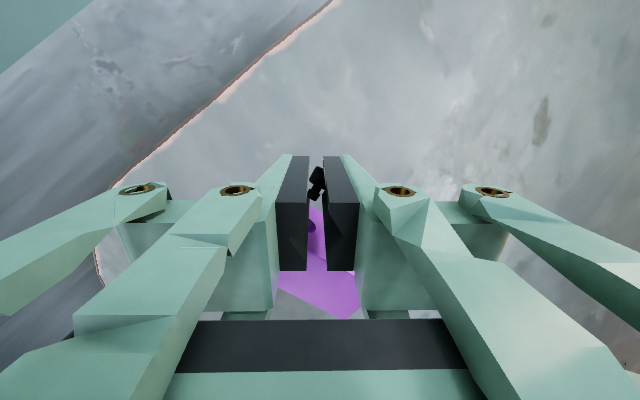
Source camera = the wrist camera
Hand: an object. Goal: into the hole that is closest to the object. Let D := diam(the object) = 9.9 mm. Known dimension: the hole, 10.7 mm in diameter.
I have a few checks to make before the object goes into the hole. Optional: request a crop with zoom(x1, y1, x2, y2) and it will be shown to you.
zoom(260, 150, 360, 250)
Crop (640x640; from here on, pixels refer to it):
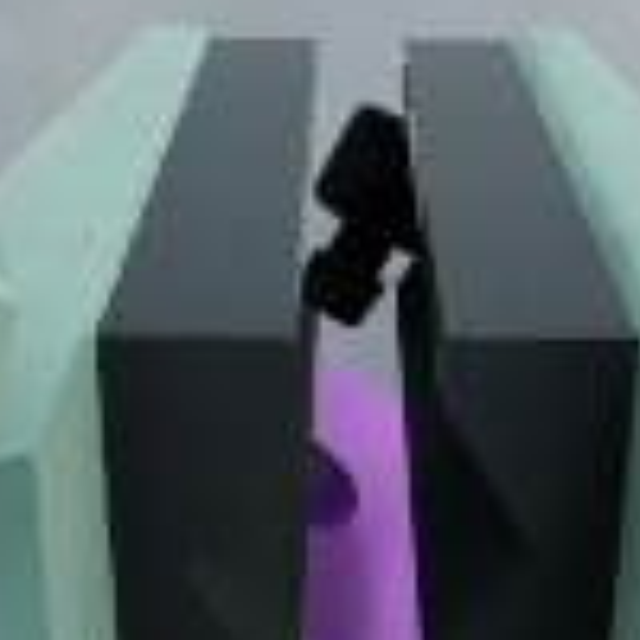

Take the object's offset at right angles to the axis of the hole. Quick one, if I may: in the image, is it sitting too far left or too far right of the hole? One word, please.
left

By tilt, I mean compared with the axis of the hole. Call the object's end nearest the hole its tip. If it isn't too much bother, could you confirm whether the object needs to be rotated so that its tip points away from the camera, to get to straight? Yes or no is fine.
Yes

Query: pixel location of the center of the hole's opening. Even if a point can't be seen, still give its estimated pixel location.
[296, 473]

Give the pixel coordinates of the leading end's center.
[325, 313]

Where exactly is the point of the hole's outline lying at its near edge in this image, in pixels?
[273, 510]

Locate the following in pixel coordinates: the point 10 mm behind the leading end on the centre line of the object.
[394, 187]

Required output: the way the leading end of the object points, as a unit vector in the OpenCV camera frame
[-0.48, 0.87, 0.08]

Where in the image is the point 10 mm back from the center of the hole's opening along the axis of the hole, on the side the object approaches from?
[364, 377]

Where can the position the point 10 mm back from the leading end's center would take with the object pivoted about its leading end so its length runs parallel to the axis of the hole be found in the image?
[398, 203]

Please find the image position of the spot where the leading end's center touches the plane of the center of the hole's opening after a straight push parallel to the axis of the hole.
[242, 438]

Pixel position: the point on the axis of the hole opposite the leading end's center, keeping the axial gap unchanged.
[382, 351]

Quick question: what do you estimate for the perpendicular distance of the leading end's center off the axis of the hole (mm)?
5 mm
